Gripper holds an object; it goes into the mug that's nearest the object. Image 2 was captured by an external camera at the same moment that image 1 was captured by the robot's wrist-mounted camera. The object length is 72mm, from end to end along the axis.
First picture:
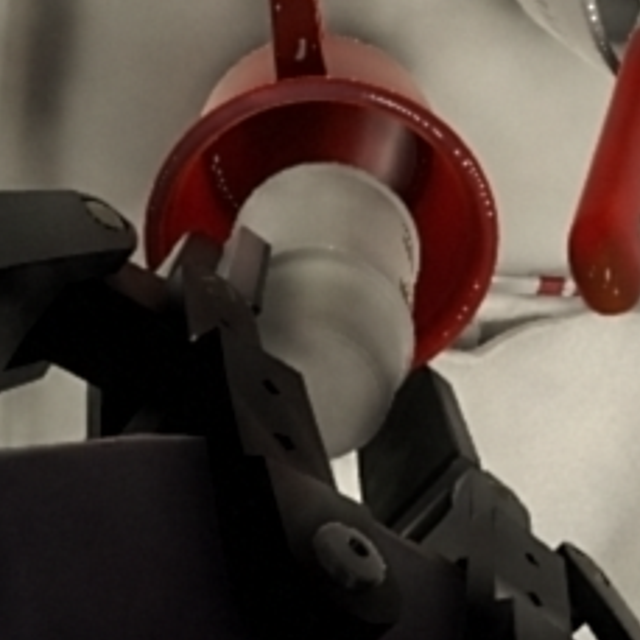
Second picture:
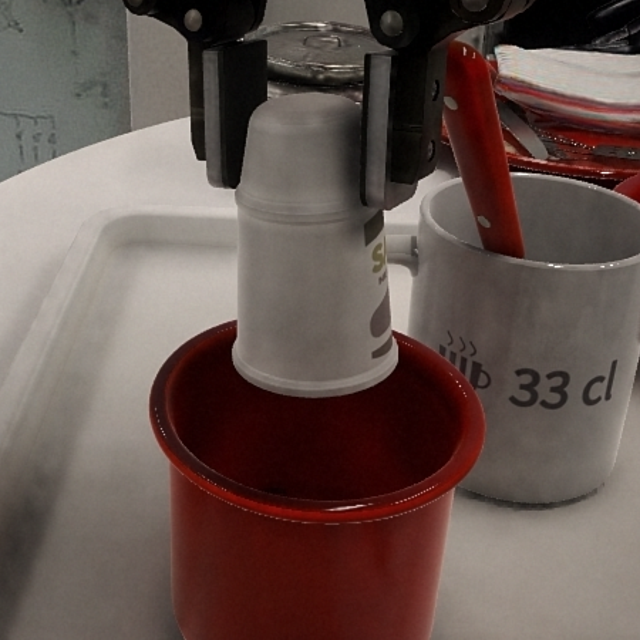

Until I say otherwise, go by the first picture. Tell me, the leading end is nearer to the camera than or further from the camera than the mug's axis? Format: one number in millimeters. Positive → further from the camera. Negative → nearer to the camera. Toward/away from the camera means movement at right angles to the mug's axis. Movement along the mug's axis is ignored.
-5

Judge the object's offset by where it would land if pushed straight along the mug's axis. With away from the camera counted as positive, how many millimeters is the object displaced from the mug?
-5 mm

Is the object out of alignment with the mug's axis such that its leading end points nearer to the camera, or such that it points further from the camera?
further

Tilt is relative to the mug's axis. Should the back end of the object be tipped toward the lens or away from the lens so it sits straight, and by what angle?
Away from the lens, 5°

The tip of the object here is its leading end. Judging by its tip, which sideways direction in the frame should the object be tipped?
Left

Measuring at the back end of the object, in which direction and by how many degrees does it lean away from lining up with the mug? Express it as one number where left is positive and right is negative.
+3°

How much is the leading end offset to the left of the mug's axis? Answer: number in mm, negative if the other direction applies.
-1
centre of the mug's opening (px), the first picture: (322, 254)
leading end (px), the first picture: (324, 252)
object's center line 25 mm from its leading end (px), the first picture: (319, 293)
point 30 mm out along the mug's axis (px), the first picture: (323, 312)
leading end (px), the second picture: (314, 355)
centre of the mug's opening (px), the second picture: (314, 397)
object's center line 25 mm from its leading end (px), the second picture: (311, 273)
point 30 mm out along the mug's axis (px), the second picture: (320, 304)
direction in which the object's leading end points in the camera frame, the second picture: [0.08, 0.93, 0.36]
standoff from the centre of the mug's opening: 10 mm
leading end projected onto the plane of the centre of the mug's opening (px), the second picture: (312, 386)
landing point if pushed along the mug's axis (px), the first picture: (324, 235)
